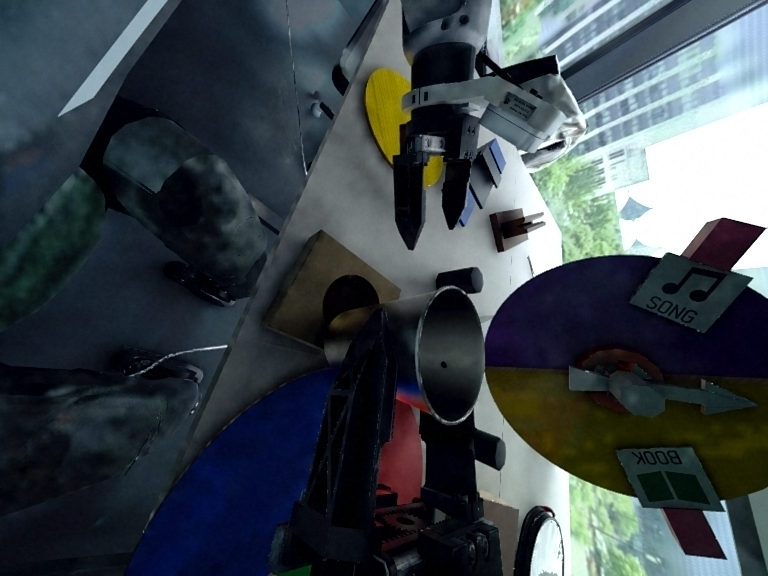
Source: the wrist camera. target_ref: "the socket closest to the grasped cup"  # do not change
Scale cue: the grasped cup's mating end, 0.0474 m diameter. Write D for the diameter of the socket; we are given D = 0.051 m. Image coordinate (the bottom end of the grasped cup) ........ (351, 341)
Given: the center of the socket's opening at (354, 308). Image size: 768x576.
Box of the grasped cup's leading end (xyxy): [323, 310, 374, 374]
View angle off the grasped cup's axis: 36.5 degrees
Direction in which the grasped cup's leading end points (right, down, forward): [-0.70, 0.11, 0.71]
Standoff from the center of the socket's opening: 3 mm
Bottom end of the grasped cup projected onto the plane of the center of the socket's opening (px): (349, 341)
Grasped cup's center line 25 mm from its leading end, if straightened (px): (372, 344)
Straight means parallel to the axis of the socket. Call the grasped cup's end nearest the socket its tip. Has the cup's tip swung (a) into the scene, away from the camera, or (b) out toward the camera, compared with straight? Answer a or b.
b
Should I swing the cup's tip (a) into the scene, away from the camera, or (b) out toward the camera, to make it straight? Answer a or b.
a
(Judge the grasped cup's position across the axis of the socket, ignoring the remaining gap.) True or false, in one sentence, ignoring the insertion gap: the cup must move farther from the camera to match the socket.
True, it must move farther from the camera.
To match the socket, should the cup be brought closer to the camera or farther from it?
Farther
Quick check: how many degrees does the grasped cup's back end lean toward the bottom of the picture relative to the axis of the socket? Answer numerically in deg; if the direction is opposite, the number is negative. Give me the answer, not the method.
-1.0
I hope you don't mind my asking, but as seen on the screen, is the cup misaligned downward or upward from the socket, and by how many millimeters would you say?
Downward, 24 mm
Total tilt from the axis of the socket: 3.7 degrees
